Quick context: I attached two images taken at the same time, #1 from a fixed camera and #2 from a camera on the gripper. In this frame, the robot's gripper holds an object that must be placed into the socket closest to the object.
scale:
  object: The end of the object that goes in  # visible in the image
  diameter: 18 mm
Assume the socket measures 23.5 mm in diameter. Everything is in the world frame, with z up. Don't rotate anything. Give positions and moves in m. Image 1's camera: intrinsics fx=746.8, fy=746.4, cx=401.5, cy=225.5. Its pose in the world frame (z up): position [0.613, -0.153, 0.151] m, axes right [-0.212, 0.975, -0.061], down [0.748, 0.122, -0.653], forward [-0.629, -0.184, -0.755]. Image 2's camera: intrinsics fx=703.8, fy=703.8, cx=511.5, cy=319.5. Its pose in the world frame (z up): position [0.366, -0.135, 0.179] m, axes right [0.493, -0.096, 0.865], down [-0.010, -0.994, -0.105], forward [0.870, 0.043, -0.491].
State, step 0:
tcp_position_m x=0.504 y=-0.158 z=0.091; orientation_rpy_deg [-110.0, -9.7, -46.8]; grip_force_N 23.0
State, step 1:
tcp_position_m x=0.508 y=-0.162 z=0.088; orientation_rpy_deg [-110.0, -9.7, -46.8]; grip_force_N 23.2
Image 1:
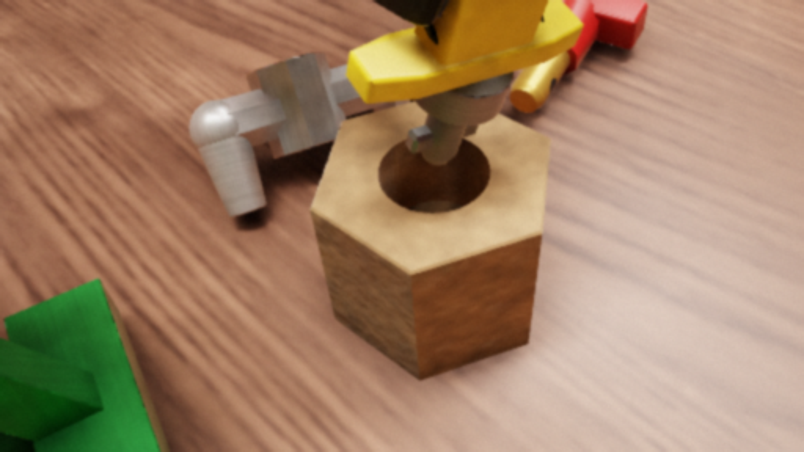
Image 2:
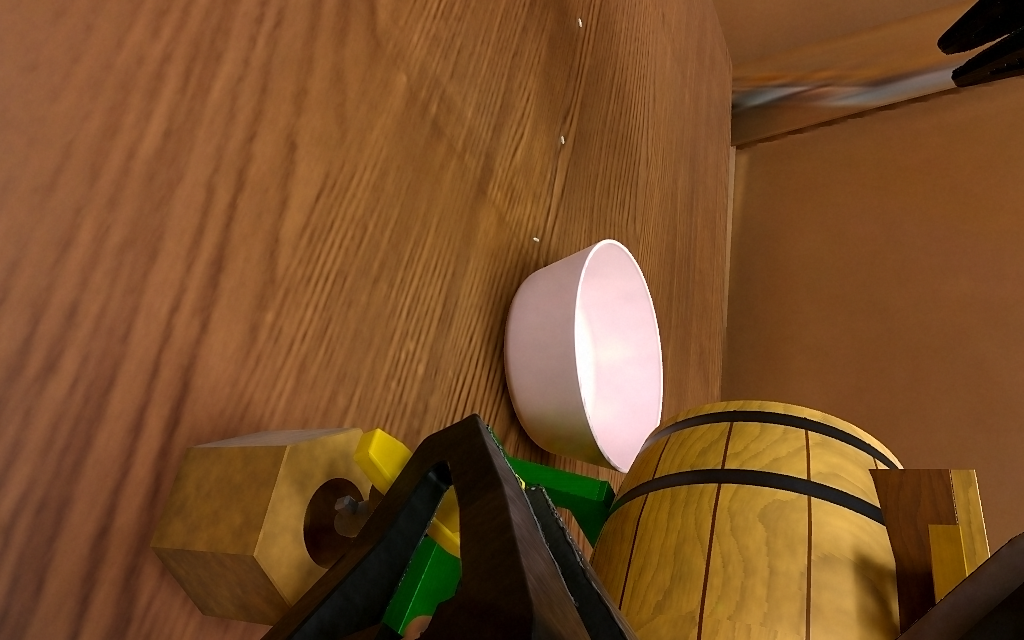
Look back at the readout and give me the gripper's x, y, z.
x=0.508 y=-0.162 z=0.088
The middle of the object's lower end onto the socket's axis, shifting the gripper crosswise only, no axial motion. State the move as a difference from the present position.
x=0.002 y=0.000 z=0.000
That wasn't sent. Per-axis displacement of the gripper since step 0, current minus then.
x=0.004 y=-0.004 z=-0.003
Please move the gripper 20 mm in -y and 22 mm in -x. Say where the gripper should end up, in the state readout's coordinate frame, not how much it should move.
x=0.486 y=-0.182 z=0.088
